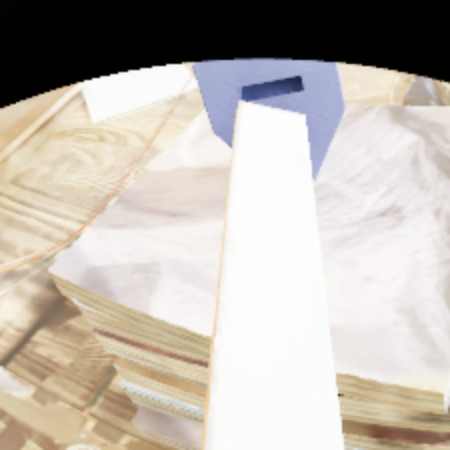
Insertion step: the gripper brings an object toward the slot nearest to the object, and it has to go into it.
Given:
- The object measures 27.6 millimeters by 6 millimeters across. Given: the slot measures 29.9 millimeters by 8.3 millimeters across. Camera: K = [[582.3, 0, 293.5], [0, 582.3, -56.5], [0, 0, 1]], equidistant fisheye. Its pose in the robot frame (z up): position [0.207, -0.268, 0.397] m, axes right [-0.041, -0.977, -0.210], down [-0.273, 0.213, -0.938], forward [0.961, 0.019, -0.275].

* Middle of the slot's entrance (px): [270, 89]
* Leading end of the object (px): [270, 113]
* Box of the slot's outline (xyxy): [236, 75, 304, 102]
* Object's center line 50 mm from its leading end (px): [270, 182]
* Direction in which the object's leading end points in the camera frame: [-0.04, -0.20, 0.98]
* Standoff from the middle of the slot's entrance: 27.4 mm
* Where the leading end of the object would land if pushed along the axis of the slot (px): [270, 81]

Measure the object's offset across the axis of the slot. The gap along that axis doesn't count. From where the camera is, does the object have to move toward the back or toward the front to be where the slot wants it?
back

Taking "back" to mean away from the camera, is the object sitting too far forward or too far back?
too far forward

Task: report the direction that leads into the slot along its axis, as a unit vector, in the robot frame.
[1.00, 0.00, 0.00]

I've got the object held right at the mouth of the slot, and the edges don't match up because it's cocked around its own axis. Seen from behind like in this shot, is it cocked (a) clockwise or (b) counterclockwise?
a

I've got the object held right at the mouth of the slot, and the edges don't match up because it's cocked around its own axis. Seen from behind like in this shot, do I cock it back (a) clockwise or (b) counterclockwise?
b

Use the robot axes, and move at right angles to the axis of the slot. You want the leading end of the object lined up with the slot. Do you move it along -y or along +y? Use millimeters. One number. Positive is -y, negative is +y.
-0.9

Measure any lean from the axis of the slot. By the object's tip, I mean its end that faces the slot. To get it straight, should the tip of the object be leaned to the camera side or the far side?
Lean it 4° to the camera side.

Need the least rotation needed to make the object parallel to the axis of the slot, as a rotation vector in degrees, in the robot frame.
[0, -4, -1]

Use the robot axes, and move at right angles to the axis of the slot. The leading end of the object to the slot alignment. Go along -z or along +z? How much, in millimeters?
-z, 4.0 mm

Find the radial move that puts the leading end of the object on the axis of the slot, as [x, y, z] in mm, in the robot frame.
[0.0, 0.9, -4.0]
